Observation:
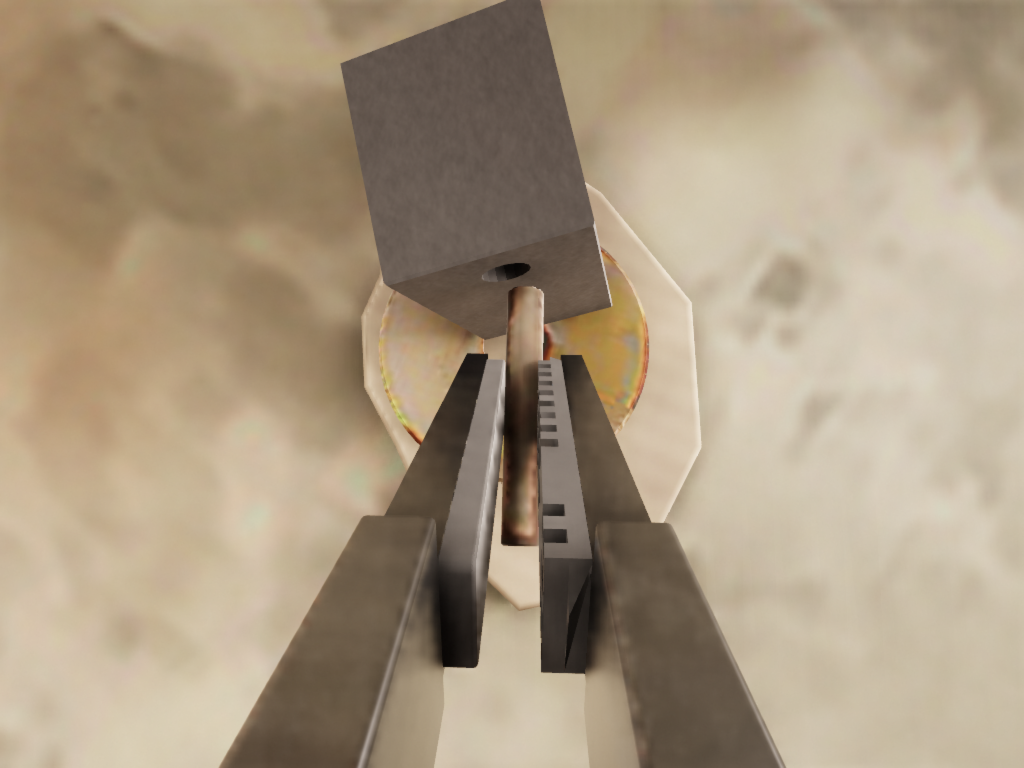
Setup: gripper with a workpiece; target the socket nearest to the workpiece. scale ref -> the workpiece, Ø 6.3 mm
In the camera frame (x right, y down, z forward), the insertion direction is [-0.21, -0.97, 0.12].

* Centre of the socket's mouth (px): (506, 272)
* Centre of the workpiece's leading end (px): (525, 292)
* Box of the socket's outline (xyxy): [481, 263, 530, 281]
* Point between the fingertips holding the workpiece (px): (523, 390)
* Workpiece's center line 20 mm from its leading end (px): (523, 402)
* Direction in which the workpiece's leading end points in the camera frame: [0.02, -0.97, 0.25]
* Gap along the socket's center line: 3 mm
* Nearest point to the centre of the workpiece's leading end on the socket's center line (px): (510, 291)
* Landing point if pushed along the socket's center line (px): (521, 274)
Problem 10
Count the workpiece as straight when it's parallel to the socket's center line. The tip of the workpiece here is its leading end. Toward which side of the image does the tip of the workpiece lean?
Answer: Right
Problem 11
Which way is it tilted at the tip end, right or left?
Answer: right
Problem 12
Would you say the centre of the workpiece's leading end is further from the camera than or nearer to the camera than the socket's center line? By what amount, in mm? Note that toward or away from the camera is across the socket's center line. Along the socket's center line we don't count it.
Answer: 3 mm further
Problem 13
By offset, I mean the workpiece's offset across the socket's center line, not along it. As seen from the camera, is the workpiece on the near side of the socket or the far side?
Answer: far
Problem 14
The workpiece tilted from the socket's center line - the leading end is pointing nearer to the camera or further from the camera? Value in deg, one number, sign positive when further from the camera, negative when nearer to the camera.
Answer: 9
